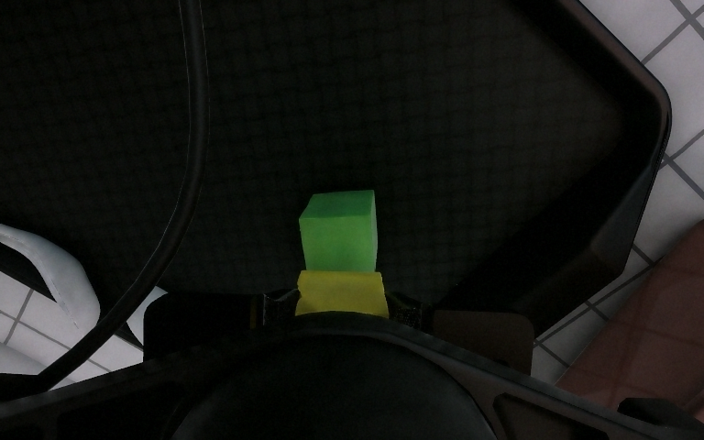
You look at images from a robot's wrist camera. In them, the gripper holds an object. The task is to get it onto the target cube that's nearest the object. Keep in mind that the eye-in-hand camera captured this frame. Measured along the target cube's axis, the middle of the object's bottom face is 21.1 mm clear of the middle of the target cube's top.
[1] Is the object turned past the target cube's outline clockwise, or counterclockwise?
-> clockwise
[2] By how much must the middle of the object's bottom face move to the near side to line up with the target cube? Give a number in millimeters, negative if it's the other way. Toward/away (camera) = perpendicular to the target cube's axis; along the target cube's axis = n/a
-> 15.0
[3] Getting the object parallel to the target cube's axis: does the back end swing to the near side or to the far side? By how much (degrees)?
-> 10 degrees to the far side
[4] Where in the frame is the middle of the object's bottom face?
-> (340, 304)
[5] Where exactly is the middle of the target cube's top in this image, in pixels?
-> (337, 249)
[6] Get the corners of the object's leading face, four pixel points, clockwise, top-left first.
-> (301, 269), (381, 271), (377, 337), (301, 335)
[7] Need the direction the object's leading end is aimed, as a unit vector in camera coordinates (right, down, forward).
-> [-0.02, -0.28, 0.96]
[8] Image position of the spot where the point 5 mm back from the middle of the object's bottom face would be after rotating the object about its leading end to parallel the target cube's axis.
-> (339, 311)
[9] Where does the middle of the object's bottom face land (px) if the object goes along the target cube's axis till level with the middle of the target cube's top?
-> (345, 277)
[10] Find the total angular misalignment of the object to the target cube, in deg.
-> 11
